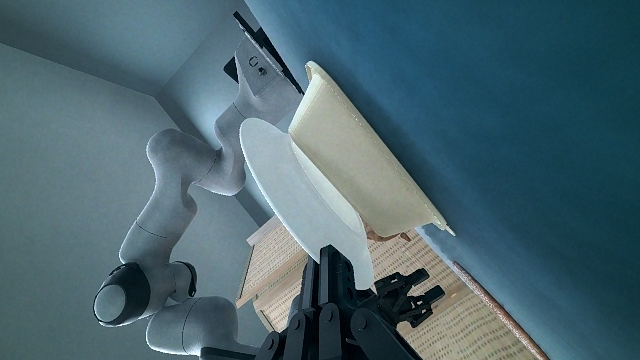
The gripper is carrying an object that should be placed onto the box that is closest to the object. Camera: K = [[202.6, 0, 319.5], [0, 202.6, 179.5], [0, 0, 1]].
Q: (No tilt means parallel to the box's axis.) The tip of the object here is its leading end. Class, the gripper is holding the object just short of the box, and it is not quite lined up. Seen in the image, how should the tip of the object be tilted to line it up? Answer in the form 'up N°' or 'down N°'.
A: up 4°
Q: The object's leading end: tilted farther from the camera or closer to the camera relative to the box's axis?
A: closer
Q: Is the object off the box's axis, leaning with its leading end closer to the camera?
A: yes
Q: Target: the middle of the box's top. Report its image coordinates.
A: (334, 180)
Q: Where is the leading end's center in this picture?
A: (329, 183)
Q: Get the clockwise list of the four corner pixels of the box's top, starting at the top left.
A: (285, 134), (296, 133), (365, 210), (382, 241)
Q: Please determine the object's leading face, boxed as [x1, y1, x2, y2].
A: [289, 136, 365, 236]
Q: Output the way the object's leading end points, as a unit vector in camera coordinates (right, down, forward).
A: [0.78, -0.59, -0.21]
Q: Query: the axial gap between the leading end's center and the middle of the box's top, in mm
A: 6.1
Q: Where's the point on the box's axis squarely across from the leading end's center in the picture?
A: (330, 184)
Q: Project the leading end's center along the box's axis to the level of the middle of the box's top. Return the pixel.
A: (334, 180)
